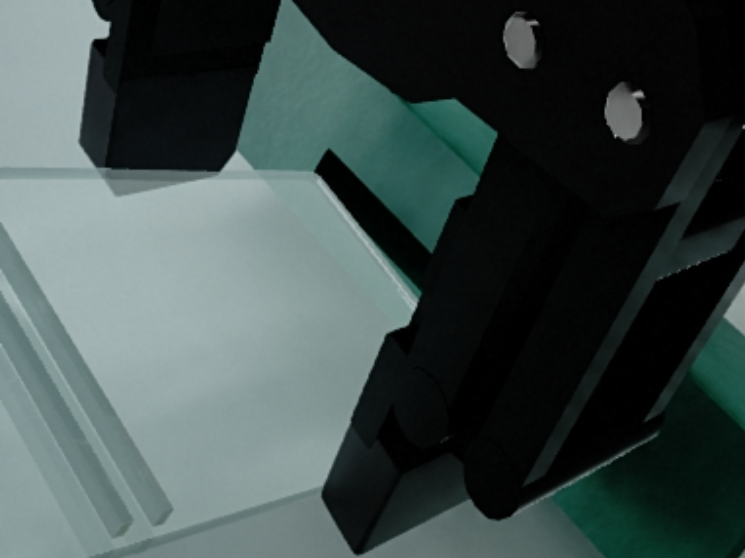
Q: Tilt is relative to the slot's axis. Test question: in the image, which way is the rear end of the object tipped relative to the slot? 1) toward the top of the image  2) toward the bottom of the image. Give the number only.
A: 2
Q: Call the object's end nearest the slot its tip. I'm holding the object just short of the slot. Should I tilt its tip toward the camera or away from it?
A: Away from the camera.
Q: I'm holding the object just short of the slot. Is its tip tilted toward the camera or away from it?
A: Toward the camera.
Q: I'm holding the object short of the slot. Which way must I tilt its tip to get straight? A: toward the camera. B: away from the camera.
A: B
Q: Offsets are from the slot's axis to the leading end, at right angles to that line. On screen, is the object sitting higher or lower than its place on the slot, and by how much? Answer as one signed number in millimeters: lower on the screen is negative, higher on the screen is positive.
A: -3.2 mm
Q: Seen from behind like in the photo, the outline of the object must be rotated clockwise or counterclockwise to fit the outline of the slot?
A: counterclockwise
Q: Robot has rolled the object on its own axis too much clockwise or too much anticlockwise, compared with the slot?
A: clockwise
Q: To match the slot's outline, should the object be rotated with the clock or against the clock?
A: against
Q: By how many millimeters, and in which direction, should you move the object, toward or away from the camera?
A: 0.8 mm away from the camera
